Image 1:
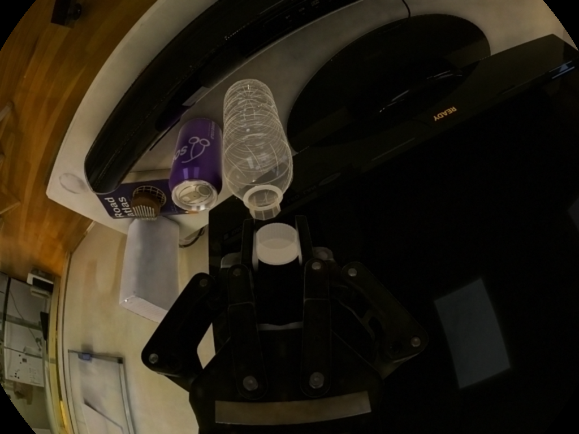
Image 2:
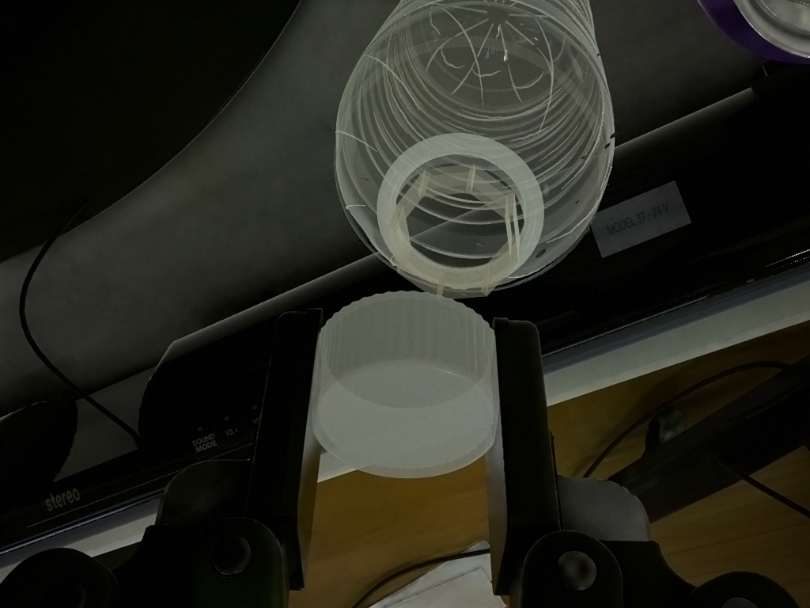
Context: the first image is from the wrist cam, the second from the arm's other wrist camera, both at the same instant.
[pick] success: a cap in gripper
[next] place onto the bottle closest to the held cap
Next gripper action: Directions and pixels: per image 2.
Swing the cap's back end 9 degrees to the left and 13 degrees nearer to the camera, pivoting on its leading end. Shift the cap 3.5 mm to the right and 7.2 mm nearer to the camera. Then slide it straight on.
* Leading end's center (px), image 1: (276, 237)
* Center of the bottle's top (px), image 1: (265, 211)
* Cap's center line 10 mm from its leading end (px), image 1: (277, 249)
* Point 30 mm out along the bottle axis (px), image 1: (271, 246)
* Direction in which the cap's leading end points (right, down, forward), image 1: [-0.07, -0.69, 0.72]
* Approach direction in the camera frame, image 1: [-0.20, -0.83, 0.52]
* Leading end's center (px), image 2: (407, 357)
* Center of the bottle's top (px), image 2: (453, 244)
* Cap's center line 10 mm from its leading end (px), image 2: (406, 407)
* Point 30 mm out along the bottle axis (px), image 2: (435, 334)
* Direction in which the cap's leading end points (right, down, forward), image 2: [0.02, -0.70, 0.71]
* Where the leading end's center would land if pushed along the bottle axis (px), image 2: (426, 274)
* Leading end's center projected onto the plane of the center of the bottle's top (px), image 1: (270, 205)
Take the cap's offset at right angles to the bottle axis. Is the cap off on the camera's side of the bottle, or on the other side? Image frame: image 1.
the camera's side
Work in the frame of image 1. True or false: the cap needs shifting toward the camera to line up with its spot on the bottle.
False
